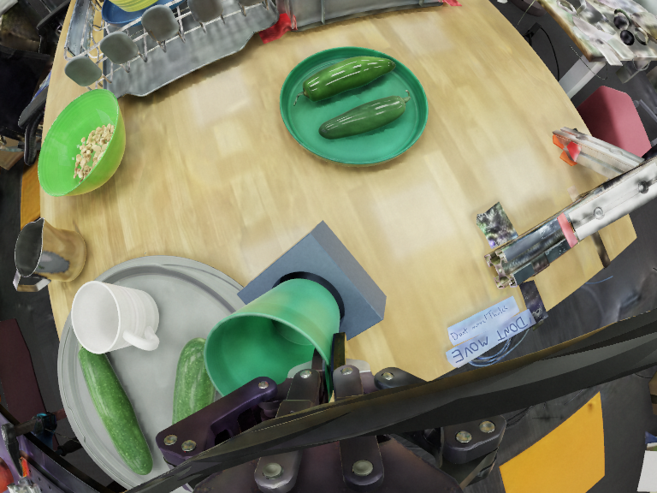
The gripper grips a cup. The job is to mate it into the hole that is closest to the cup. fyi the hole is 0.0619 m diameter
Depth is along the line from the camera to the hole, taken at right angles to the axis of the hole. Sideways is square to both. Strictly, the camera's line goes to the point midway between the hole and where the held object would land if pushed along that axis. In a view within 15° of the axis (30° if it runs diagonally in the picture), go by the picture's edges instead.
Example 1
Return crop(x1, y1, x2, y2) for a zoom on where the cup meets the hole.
crop(190, 200, 420, 430)
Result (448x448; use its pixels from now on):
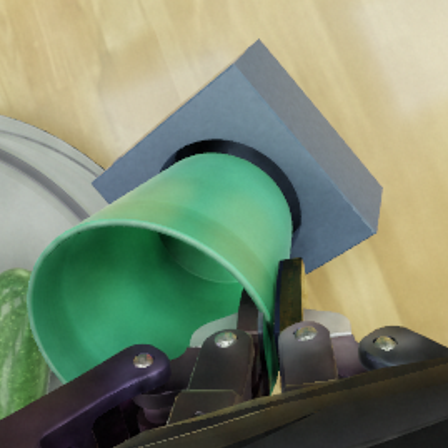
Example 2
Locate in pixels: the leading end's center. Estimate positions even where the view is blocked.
[220, 221]
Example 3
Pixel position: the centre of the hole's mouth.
[225, 210]
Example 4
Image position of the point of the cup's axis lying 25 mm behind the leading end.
[202, 249]
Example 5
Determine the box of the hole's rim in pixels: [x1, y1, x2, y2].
[154, 139, 300, 273]
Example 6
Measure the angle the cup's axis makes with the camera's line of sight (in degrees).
28
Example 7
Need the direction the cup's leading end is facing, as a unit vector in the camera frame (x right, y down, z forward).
[0.17, -0.20, 0.96]
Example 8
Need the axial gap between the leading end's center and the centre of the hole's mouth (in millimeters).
7.8
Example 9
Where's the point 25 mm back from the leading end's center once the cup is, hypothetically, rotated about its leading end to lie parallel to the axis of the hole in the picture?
[199, 255]
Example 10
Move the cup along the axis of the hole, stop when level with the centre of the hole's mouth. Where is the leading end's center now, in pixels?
[226, 211]
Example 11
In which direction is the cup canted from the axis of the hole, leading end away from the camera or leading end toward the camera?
away
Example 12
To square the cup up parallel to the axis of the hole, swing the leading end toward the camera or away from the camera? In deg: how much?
7° toward
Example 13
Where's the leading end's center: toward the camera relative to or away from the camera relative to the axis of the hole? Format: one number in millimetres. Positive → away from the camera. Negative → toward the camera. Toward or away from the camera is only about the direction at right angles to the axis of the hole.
0.4
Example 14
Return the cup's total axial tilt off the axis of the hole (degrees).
7
